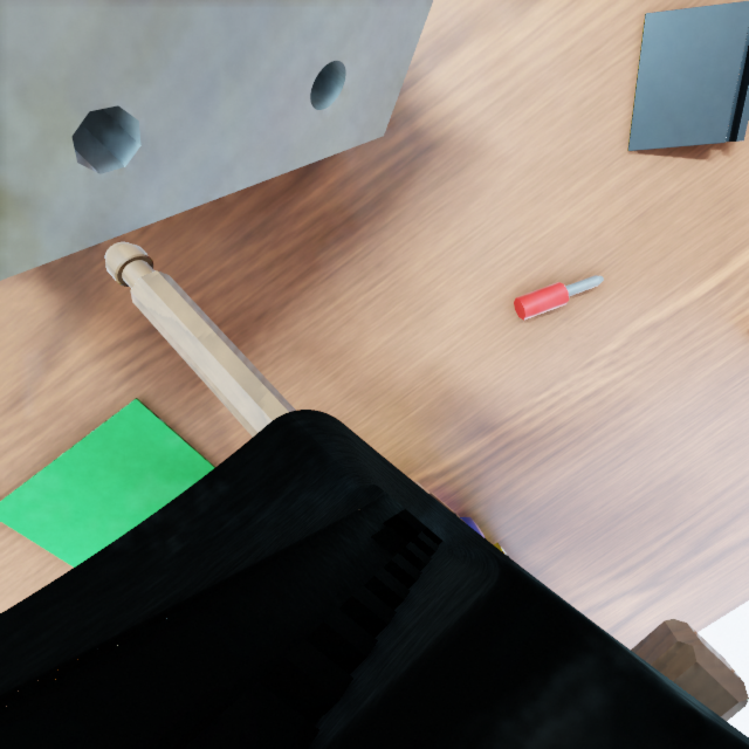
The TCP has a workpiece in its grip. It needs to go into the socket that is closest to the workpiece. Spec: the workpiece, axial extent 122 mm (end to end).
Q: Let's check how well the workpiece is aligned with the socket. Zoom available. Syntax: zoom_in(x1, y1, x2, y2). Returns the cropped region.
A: zoom_in(0, 10, 370, 380)
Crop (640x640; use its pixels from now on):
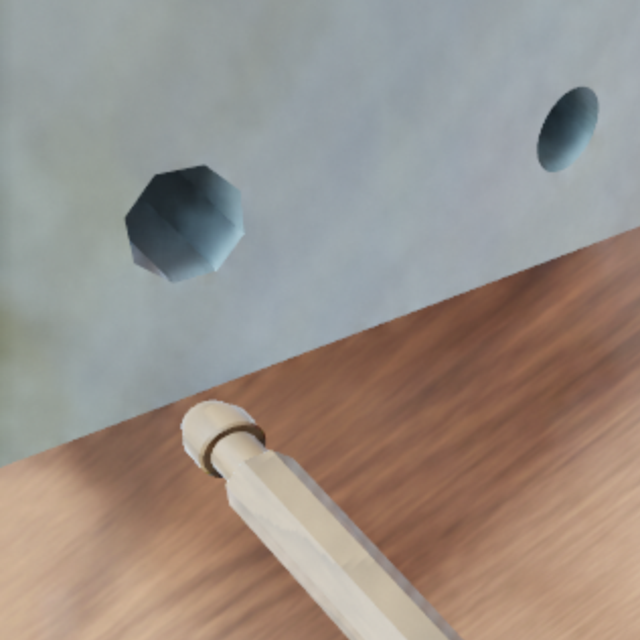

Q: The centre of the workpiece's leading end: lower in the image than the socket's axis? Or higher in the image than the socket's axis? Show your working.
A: Leading end at x=205, y=420, socket at x=188, y=226
Gap along the axis ≈ 17.1 mm
Pushed straight in, it lands at x=115, y=327
Its miss has a component of 123.5 px toward the bottom of the picture
Scale that way ≈ 8.53 px/mm
Offset = 123.5 / 8.53 = 14.5 mm
=> Lower

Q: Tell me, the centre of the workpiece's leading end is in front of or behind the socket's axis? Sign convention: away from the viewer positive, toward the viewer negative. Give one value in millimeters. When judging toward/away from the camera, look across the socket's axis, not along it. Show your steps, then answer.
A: Leading end at x=205, y=420, socket at x=188, y=226
Gap along the axis ≈ 17.1 mm
Pushed straight in, it lands at x=115, y=327
Its miss has a component of 31.5 px away from the viewer
Scale that way ≈ 7.31 px/mm
Offset = 31.5 / 7.31 = 4.3 mm
=> +4.3

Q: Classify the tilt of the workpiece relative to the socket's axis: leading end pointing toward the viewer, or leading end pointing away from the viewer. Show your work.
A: Leading end at x=205, y=420
30 mm back along its center line: x=361, y=590
If it were straight, that would be at x=375, y=594
The difference has a component of 11.7 px toward the viewer
At about 3.88 px/mm, that's 11.7 / 3.88 = 3.0 mm
Its tail end leans asin(3.0 / 30) = 6° that way, so its leading end points away from the viewer
=> Away
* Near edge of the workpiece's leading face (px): x=186, y=404
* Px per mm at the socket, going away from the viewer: 7.5
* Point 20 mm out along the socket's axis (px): x=298, y=334
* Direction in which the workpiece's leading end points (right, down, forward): [-0.69, -0.68, 0.25]
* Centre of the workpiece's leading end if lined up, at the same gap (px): x=282, y=318
